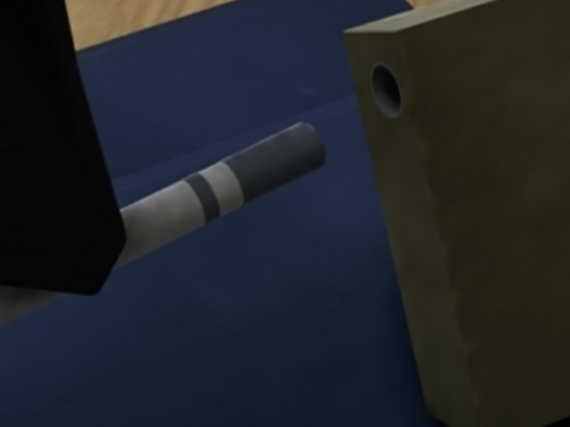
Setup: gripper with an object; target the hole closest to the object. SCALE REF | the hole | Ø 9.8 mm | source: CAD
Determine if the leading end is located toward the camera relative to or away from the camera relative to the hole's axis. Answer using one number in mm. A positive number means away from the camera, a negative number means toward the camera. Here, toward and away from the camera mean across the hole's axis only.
4.6

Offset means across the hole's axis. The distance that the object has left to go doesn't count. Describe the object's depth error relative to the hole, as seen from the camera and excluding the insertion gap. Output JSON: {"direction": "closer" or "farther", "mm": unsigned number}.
{"direction": "farther", "mm": 4.6}

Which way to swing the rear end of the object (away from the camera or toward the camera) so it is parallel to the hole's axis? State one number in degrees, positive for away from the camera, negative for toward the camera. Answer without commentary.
3

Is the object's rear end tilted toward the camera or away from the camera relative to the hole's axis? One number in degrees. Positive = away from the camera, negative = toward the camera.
-3
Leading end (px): (313, 143)
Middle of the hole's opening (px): (386, 90)
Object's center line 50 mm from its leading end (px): (73, 260)
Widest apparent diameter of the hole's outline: 53 px
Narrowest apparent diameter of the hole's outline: 25 px
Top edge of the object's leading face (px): (303, 121)
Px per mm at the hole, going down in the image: 5.5
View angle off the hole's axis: 63°
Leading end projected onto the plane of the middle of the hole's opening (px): (383, 120)
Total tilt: 8°
